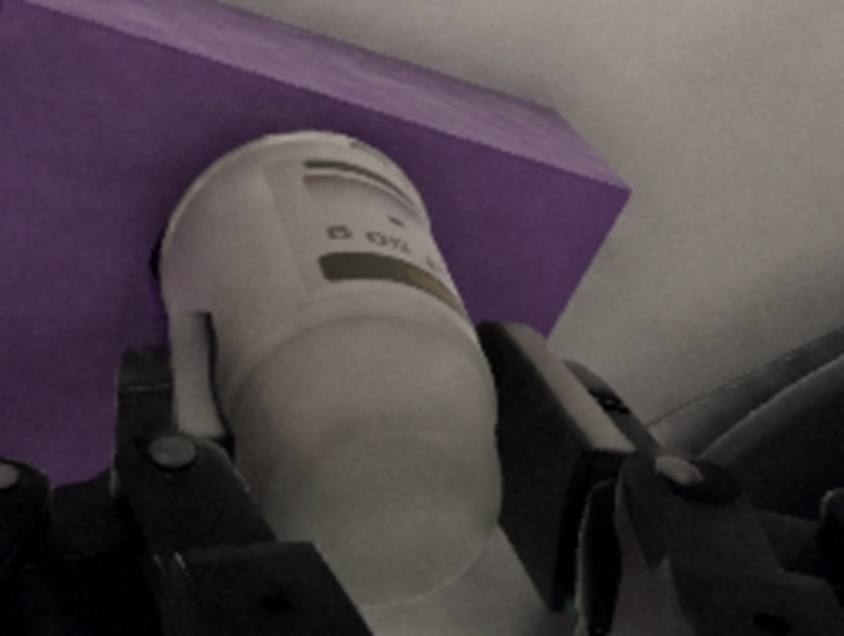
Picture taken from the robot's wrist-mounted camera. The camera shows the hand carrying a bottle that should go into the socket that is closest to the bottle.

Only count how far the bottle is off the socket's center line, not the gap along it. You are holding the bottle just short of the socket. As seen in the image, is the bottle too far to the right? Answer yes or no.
Yes
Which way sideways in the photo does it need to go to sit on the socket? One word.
left
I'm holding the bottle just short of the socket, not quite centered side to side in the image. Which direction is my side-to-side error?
Rightward.
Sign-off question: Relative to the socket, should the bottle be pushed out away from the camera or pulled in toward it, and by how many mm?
Out away from the camera, 6 mm
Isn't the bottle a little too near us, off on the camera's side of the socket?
Yes
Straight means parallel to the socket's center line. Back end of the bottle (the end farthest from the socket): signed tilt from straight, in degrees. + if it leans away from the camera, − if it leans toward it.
-4°
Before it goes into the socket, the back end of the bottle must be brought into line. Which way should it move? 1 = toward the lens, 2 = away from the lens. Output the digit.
2
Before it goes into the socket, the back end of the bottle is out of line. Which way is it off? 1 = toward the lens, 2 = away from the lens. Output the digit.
1
